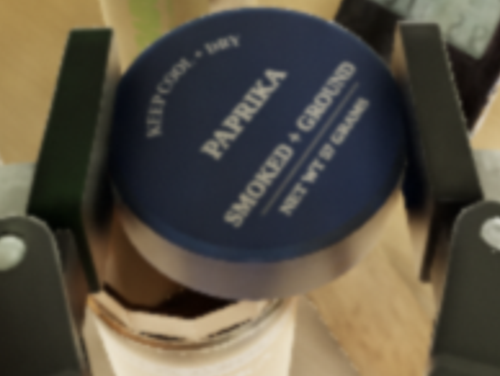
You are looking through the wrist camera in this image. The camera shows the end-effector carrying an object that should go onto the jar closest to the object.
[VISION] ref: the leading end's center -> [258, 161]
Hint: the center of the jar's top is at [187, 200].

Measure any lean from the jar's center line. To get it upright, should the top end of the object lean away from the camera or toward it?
toward
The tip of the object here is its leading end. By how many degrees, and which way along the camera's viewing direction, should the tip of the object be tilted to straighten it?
3° away from the camera
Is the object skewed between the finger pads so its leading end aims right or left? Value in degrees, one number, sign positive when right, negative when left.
0
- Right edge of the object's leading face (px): [399, 147]
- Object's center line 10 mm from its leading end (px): [257, 129]
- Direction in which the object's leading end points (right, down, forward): [-0.03, 0.67, 0.74]
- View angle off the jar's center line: 27 degrees
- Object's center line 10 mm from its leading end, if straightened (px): [257, 132]
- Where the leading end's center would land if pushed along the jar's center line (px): [258, 197]
